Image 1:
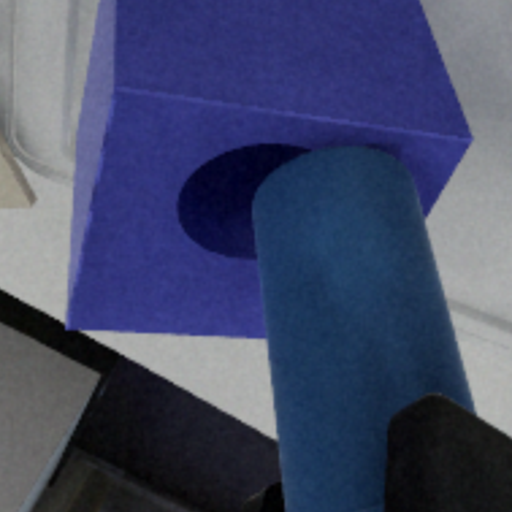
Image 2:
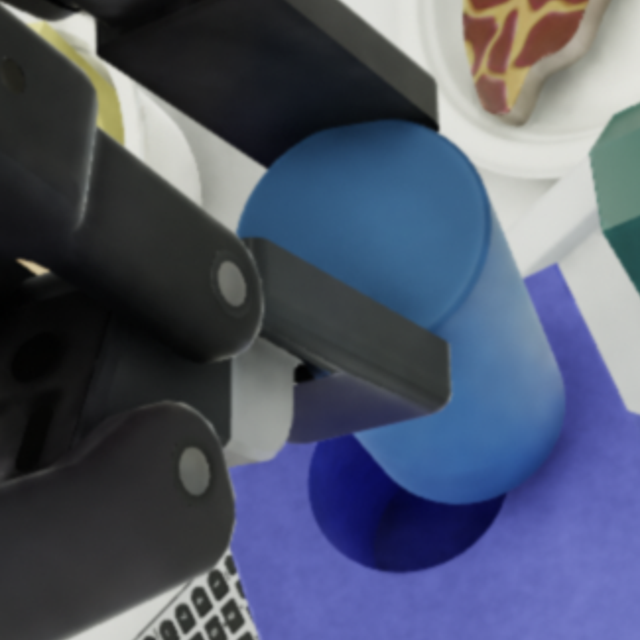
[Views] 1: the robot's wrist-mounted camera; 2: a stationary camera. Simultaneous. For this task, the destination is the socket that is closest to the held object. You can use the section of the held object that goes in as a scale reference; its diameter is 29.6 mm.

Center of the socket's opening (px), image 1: (263, 205)
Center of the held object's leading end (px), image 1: (333, 199)
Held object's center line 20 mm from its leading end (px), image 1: (352, 294)
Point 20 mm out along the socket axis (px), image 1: (276, 295)
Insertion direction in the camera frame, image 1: [-0.17, -0.73, 0.66]
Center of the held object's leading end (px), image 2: (463, 408)
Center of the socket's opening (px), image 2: (406, 473)
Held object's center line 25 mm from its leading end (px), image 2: (427, 347)
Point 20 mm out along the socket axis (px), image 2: (368, 424)
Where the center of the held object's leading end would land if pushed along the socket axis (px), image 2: (466, 412)
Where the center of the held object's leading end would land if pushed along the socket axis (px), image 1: (332, 193)
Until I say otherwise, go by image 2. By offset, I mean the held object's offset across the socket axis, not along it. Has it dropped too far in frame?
No
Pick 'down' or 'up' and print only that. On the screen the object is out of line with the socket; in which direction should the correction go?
down
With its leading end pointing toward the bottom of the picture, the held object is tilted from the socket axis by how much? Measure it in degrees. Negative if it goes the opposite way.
-3
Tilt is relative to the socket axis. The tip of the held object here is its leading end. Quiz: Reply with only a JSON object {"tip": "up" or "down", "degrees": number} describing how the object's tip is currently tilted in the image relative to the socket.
{"tip": "up", "degrees": 3}
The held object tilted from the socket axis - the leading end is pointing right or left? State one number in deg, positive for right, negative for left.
-2
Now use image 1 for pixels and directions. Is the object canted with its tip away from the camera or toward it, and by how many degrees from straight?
Tip toward the camera, 4°
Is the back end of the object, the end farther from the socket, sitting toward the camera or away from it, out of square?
Away from it
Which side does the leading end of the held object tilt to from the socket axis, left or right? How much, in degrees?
1° right
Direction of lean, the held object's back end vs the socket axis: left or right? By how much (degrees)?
1° left
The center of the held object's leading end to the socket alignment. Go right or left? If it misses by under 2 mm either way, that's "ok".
Left
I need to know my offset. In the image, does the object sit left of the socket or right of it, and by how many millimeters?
Right of it, 12.5 mm
